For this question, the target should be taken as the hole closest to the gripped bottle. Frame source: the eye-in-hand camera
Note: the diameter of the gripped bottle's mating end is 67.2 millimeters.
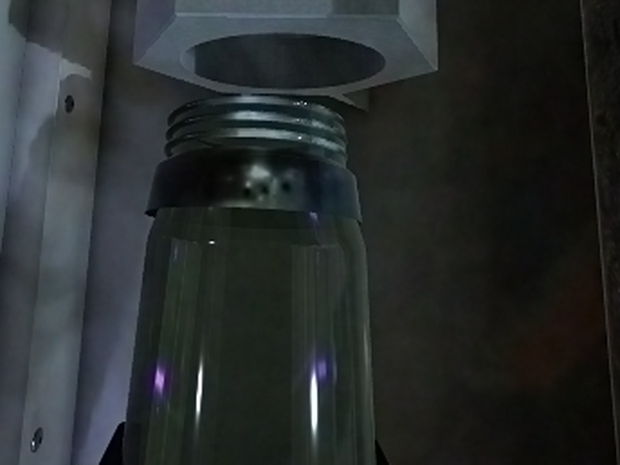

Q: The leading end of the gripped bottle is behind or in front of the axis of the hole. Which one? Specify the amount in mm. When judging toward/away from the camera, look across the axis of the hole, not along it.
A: Hard to tell from this view: somewhere between 1.0 mm in front and 9.0 mm behind. I'd look again from closer, or from another side.

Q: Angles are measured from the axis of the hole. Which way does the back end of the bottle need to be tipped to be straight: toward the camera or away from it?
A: The back end needs to be tipped away from the camera.

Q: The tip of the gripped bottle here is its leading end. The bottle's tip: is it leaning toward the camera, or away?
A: away

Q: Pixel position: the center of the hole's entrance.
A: (280, 67)

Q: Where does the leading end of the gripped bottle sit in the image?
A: (255, 126)

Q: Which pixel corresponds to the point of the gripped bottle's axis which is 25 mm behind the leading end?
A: (253, 197)

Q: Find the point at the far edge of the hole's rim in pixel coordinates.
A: (277, 89)

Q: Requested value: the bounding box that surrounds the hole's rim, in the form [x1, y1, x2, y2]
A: [180, 33, 385, 89]

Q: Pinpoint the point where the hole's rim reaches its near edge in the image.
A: (285, 33)

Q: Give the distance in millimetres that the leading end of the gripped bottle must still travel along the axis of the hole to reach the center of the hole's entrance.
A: 19.9 mm

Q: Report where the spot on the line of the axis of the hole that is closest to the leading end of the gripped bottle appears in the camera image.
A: (278, 125)

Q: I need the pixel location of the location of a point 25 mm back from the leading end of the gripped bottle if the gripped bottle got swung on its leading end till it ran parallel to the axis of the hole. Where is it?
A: (253, 198)

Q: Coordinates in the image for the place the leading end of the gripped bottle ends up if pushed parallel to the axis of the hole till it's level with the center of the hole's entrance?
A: (257, 71)

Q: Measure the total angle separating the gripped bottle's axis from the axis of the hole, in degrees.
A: 11
